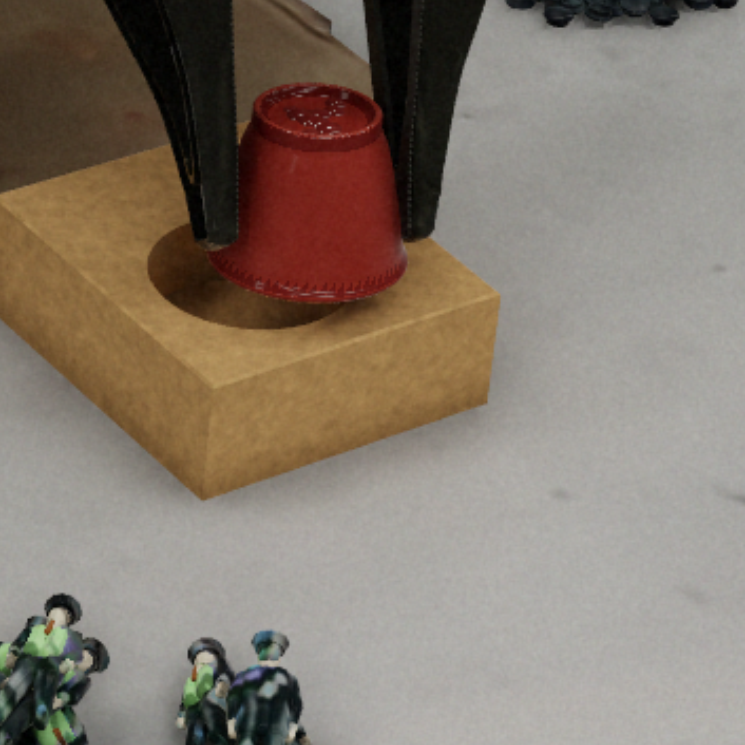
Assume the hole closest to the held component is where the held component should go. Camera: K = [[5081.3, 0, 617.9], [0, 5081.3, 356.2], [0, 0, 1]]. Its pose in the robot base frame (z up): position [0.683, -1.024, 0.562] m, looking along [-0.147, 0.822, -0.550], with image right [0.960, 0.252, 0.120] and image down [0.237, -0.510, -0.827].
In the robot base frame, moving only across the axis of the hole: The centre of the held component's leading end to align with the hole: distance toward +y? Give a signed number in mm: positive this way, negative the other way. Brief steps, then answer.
Move to the right ≈ -10.5 mm, along [0.97, 0.26, 0.00]
Move away from the viewer ≈ 1.7 mm, along [-0.26, 0.97, 0.00]
y: -10.5 × 0.26 + 1.7 × 0.97 = -1.1 mm
Answer: -1.1
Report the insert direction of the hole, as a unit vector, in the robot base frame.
[0.00, 0.00, -1.00]
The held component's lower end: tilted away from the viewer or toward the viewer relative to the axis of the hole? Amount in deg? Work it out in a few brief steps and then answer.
If it were straight, the held component would be seen about 57° from end-on
It's seen about 64° from end-on
Its rear end leans 64 - 57 = 7° away from the viewer, so its lower end points toward the viewer
Answer: 7 degrees toward
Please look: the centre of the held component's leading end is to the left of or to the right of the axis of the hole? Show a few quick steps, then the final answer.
Lower end at (307, 258), hole at (251, 271)
Gap along the axis ≈ 5.4 mm
Pushed straight in, it lands at (304, 281)
Its miss has a component of 54.2 px to the right
Scale that way ≈ 5.18 px/mm
Offset = 54.2 / 5.18 = 10.5 mm
Answer: right
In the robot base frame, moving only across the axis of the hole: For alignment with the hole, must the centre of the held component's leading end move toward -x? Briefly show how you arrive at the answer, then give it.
Move to the right ≈ -10.5 mm, along [0.97, 0.26, 0.00]
Move away from the viewer ≈ 1.7 mm, along [-0.26, 0.97, 0.00]
x: -10.5 × 0.97 + 1.7 × -0.26 = -10.6 mm
Answer: yes
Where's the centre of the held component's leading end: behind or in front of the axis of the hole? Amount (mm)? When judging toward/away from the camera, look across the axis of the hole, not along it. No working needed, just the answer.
1.7 mm in front
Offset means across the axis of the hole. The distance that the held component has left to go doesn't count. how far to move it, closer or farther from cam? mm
farther, 1.7 mm
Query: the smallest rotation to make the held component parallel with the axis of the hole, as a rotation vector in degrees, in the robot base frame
[6, 3, 0]
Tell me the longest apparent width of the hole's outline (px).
208
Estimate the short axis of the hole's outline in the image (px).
113
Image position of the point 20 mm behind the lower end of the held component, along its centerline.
(313, 164)
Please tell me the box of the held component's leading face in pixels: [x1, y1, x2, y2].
[207, 214, 406, 304]
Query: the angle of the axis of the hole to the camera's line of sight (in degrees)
57
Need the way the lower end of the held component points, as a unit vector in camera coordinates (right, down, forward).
[-0.09, 0.89, 0.46]
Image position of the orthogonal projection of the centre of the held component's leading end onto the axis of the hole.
(253, 248)
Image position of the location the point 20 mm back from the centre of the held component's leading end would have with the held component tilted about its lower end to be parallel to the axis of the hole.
(316, 170)
